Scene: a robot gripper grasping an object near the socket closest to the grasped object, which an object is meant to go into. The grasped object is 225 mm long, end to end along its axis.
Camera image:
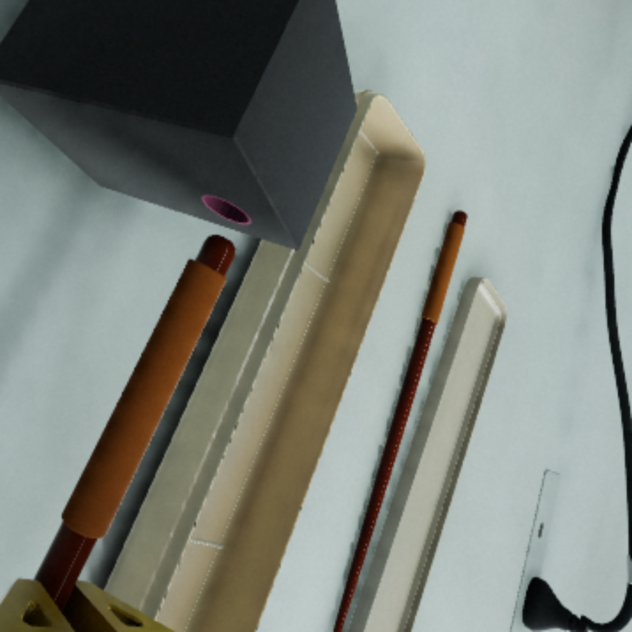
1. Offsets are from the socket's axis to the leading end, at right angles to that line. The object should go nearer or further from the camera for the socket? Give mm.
Further, 2.8 mm.
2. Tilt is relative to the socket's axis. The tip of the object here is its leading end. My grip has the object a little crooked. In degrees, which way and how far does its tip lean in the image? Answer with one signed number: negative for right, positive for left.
-2°
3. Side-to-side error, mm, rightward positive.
2.1 mm
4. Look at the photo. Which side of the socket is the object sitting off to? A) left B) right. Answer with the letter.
B
